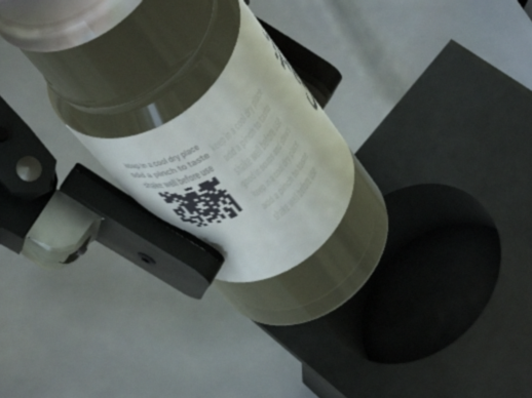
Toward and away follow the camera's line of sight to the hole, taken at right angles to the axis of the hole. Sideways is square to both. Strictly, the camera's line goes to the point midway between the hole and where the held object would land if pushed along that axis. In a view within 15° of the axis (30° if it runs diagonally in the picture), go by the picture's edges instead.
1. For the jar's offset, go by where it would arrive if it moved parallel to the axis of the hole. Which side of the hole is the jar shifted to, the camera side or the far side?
The far side, 14.7 mm.
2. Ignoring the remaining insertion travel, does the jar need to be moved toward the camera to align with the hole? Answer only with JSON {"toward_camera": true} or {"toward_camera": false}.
{"toward_camera": true}
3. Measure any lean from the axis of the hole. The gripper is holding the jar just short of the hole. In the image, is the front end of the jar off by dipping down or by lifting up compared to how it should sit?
down
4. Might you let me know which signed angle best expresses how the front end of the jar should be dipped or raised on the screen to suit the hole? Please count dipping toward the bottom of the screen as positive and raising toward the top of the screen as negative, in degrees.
-6°
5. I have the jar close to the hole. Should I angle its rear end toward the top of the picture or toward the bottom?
Bottom
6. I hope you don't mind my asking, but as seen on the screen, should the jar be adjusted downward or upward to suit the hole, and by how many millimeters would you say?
Upward, 12.2 mm
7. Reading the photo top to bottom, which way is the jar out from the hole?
Toward the bottom
